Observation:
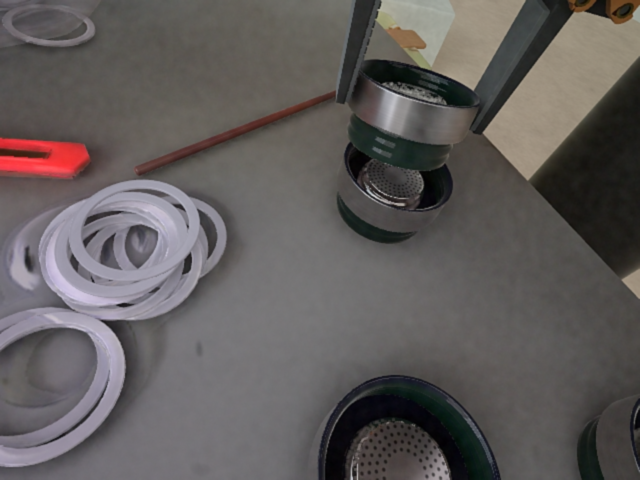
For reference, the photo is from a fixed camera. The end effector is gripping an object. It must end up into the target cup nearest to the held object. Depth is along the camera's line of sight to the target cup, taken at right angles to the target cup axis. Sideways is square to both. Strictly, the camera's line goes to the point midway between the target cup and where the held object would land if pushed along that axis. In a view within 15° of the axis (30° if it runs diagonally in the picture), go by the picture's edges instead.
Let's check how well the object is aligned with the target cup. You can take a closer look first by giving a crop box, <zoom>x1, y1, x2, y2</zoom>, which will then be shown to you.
<zoom>290, 20, 500, 230</zoom>
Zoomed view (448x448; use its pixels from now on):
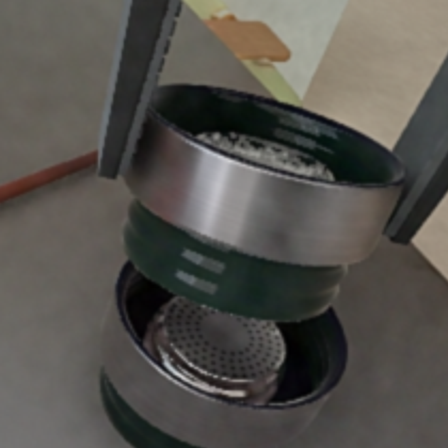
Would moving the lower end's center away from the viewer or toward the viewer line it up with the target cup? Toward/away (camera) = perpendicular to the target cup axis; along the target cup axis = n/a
toward
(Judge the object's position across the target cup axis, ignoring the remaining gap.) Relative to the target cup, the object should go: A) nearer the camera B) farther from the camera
A
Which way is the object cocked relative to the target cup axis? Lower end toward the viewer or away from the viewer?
toward
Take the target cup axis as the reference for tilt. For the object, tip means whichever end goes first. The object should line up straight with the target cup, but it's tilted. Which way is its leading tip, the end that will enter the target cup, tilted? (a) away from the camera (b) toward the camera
b
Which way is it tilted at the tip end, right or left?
right
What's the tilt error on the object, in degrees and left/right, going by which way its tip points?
5° right
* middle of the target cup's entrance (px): [233, 315]
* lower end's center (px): [225, 266]
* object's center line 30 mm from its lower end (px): [264, 158]
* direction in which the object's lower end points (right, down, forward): [-0.21, 0.77, 0.61]
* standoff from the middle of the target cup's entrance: 10 mm
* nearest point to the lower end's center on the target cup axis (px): [246, 289]
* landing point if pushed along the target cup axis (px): [213, 292]
